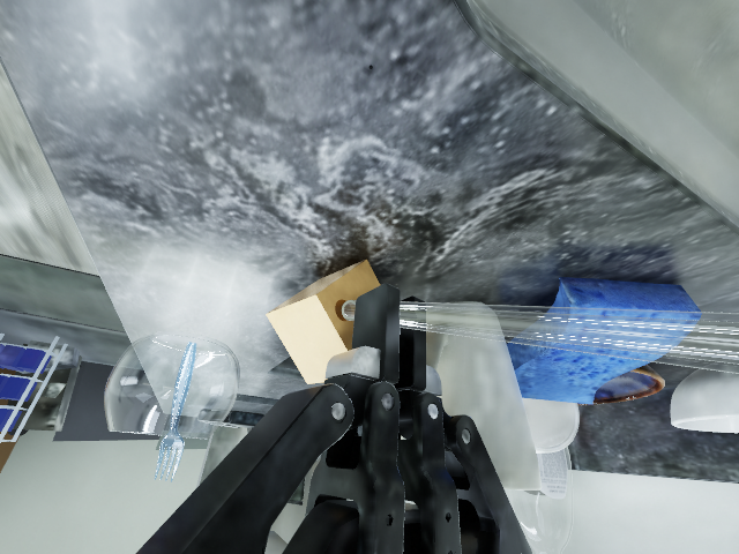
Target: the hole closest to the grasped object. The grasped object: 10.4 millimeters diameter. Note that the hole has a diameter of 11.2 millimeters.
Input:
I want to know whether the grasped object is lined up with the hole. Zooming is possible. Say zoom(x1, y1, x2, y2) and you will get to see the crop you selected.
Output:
zoom(290, 240, 410, 360)
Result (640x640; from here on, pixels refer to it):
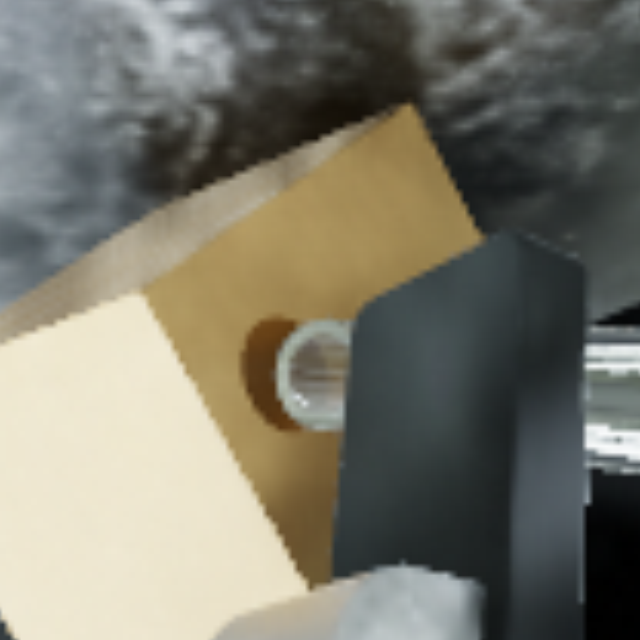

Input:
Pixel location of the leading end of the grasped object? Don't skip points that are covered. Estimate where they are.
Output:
(321, 373)

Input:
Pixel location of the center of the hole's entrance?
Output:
(286, 374)

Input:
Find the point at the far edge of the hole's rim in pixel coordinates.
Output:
(325, 362)

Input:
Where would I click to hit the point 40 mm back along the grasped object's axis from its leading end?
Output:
(594, 397)

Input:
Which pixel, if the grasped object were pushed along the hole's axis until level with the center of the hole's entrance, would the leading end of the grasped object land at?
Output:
(306, 378)

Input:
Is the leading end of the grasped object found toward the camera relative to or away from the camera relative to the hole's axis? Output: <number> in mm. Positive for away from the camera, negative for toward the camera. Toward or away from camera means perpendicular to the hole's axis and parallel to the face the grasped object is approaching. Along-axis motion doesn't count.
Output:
2.5

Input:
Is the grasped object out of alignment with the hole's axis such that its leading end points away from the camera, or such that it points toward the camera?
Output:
Away

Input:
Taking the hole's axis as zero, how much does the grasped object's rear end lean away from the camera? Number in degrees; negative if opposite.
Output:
-17

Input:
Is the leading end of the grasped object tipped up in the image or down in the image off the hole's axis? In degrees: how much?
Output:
Up, 11°
